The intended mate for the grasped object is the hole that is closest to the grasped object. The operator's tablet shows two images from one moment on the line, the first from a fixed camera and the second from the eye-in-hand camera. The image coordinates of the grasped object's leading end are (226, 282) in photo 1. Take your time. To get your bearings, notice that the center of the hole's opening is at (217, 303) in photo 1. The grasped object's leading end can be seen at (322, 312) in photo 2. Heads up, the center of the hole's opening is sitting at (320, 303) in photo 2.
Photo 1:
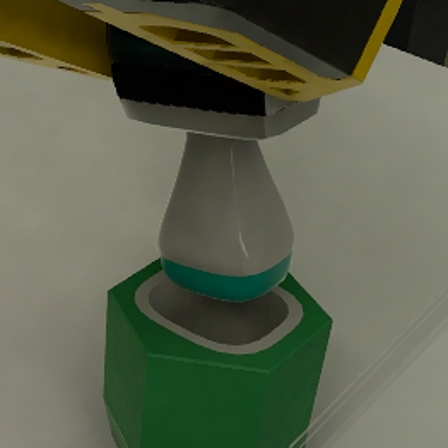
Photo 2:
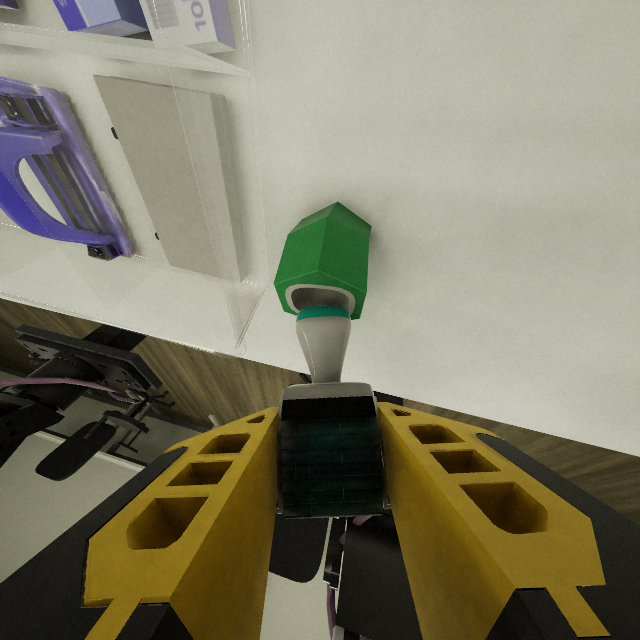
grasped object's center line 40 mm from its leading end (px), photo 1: (219, 107)
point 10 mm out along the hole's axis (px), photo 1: (222, 265)
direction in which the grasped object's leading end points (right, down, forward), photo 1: [0.15, 0.85, 0.50]
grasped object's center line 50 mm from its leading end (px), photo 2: (328, 418)
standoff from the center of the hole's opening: 2.2 mm
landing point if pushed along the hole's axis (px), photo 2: (323, 308)
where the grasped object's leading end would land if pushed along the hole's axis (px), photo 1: (225, 290)
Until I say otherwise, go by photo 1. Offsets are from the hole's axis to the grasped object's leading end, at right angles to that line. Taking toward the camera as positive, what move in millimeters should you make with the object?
5.2 mm
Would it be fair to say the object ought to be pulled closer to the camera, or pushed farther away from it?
pulled
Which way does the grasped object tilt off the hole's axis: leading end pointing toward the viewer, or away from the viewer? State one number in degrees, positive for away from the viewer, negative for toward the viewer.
-5
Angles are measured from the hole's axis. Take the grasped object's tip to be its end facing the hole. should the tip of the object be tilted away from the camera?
yes
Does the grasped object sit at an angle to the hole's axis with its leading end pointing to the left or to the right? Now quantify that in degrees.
right, 9°
